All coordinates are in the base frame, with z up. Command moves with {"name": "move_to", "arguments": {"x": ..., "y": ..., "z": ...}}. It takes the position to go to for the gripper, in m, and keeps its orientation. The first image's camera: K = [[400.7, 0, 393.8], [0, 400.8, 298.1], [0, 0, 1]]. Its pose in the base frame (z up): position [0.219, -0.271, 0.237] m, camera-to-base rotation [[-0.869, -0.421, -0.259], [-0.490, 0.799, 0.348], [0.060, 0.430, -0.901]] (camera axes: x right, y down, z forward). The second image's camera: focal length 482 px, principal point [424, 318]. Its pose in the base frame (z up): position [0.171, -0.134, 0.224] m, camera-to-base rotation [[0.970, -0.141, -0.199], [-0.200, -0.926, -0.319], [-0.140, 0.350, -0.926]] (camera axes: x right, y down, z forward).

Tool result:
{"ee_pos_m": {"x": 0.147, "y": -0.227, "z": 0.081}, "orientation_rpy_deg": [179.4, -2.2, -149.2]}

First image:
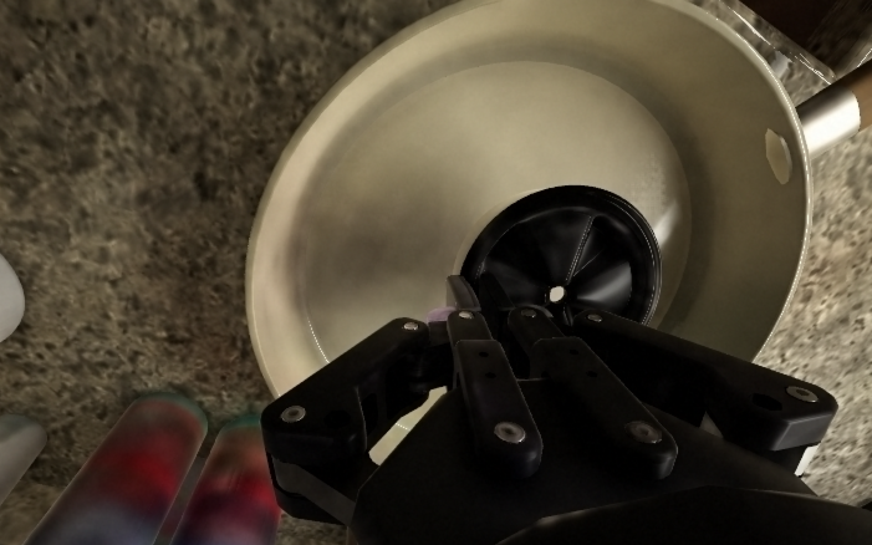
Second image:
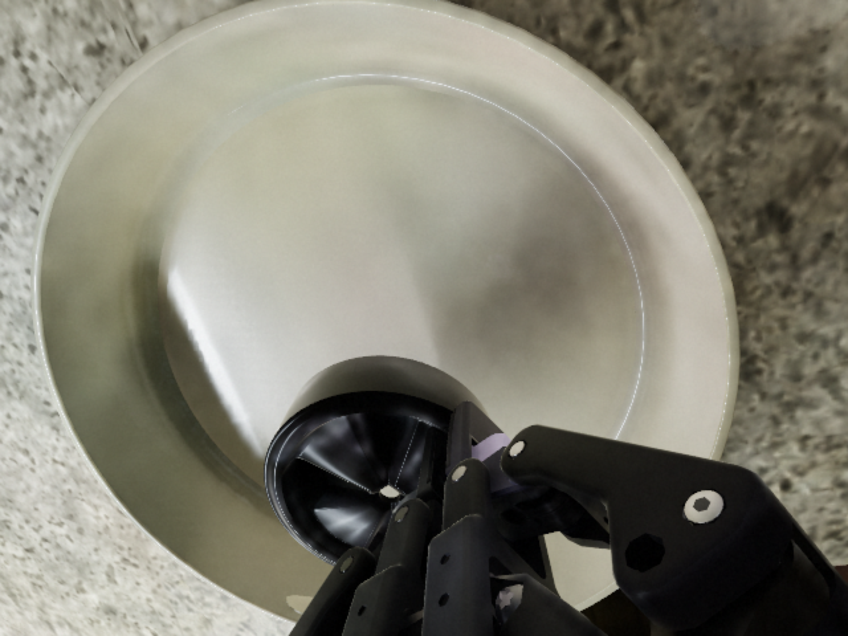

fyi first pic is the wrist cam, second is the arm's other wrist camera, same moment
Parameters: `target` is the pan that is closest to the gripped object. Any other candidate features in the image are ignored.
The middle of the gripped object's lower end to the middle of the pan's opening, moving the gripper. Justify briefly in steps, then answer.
Now at {"x": 0.147, "y": -0.227, "z": 0.081}
Move by {"x": -0.011, "y": 0.021, "z": -0.004}
x: 0.147 - 0.011 = 0.136
y: -0.227 + 0.021 = -0.206
z: 0.081 - 0.004 = 0.077
Answer: {"name": "move_to", "arguments": {"x": 0.136, "y": -0.206, "z": 0.077}}
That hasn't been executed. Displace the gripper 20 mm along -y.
{"name": "move_to", "arguments": {"x": 0.147, "y": -0.247, "z": 0.081}}
